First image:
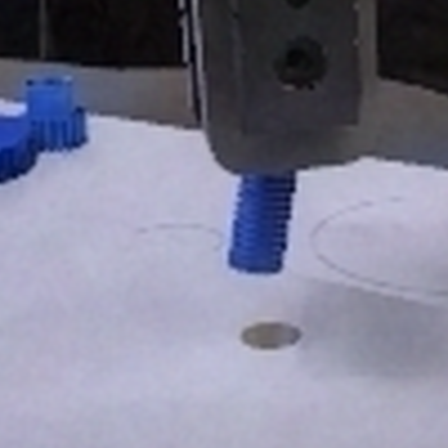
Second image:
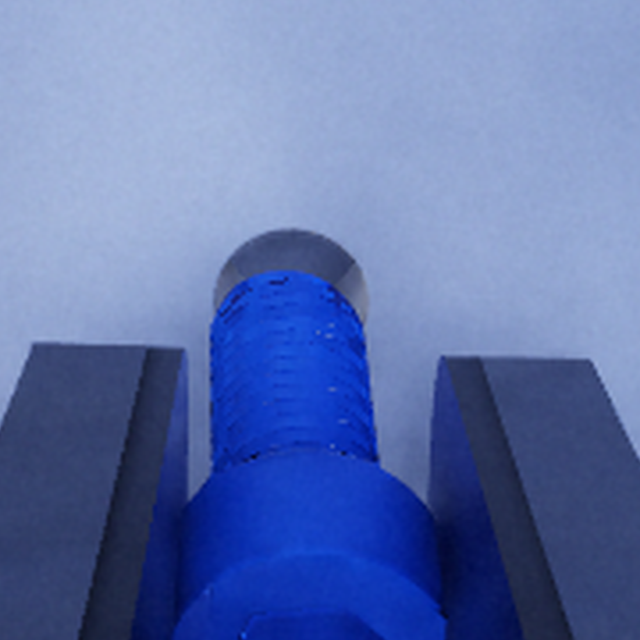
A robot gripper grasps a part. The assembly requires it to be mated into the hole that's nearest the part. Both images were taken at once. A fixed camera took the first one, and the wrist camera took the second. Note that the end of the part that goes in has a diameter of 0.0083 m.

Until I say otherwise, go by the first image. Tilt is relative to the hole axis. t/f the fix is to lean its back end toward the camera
true
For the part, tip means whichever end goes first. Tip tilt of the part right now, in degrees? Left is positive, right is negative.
+10°
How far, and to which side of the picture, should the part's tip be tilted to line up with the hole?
10° to the right
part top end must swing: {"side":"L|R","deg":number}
{"side":"L","deg":10}
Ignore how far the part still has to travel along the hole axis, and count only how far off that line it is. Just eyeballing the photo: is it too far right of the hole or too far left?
It's too far left.
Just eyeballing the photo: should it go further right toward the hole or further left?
It should go further right.
